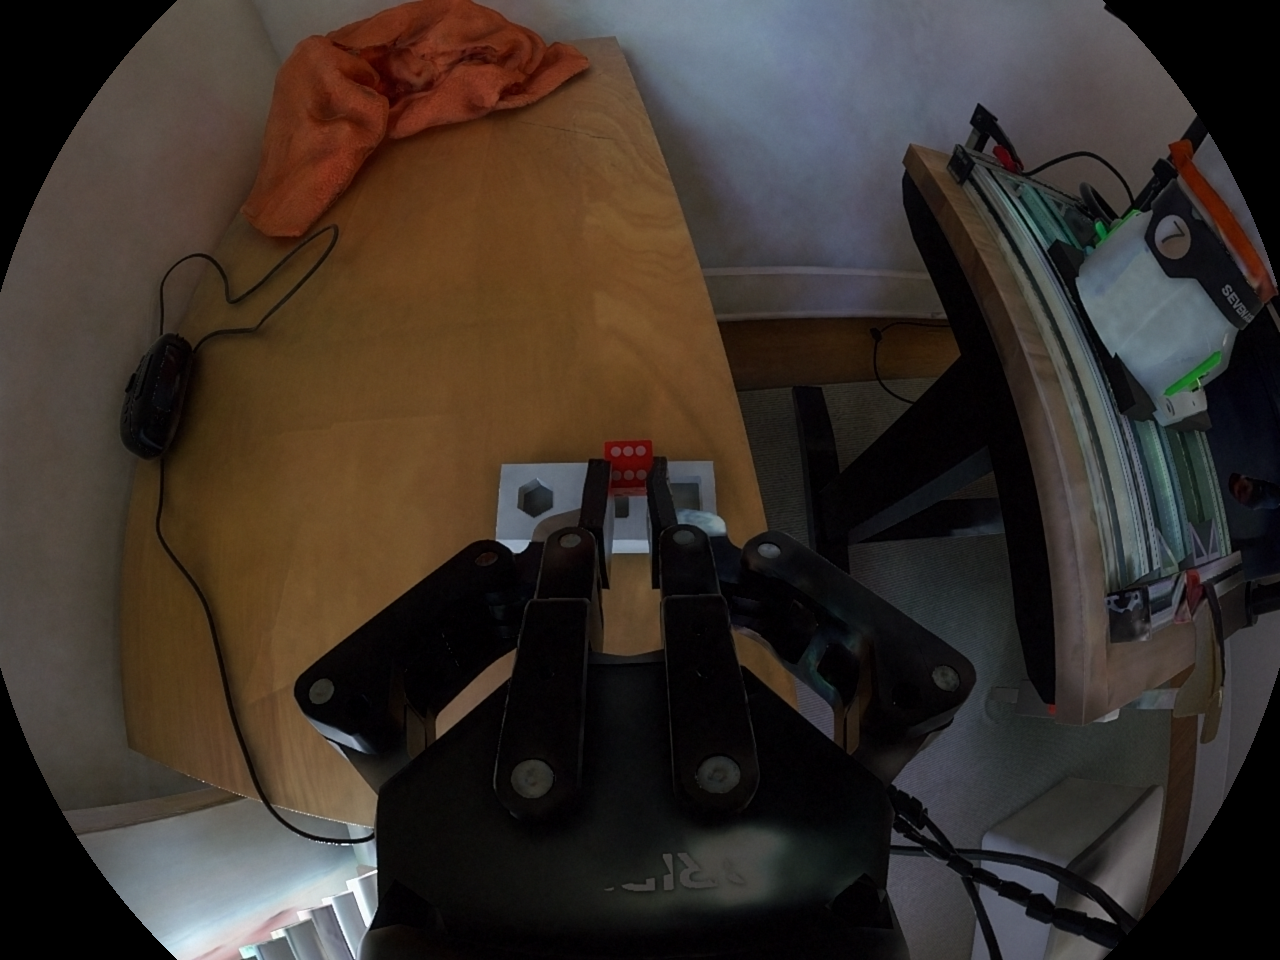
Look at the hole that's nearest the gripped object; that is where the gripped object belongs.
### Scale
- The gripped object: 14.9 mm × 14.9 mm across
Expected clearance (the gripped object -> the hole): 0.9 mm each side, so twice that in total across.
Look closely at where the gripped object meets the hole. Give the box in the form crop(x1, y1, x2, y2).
crop(540, 400, 710, 570)
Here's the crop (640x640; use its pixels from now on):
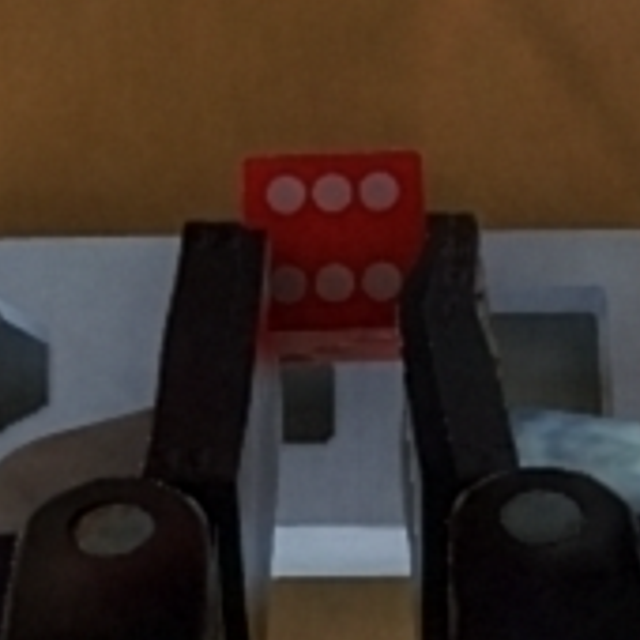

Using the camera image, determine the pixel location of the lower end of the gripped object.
[340, 282]

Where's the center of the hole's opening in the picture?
[253, 365]

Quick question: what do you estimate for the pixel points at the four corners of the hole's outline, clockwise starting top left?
[175, 290], [333, 288], [333, 442], [171, 444]

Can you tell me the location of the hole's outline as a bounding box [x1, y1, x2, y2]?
[171, 288, 333, 444]

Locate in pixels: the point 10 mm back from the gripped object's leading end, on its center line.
[335, 253]

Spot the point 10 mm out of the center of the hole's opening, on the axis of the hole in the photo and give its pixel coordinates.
[245, 335]

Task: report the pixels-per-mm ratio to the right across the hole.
9.6

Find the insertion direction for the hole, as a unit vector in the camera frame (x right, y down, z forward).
[0.01, 0.32, 0.95]

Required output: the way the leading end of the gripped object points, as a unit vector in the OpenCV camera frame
[0.02, 0.23, 0.97]

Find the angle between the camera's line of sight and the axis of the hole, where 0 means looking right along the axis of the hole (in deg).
17.4 degrees

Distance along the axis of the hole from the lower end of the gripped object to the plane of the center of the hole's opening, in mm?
27.2 mm

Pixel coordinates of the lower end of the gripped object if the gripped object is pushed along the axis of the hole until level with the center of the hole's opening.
[348, 370]

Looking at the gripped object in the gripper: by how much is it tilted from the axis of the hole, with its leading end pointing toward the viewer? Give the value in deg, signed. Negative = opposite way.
-5.4

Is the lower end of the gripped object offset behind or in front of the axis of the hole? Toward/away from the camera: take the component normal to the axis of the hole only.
In front

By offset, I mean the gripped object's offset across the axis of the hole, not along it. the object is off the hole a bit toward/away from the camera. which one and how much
toward, 2.4 mm
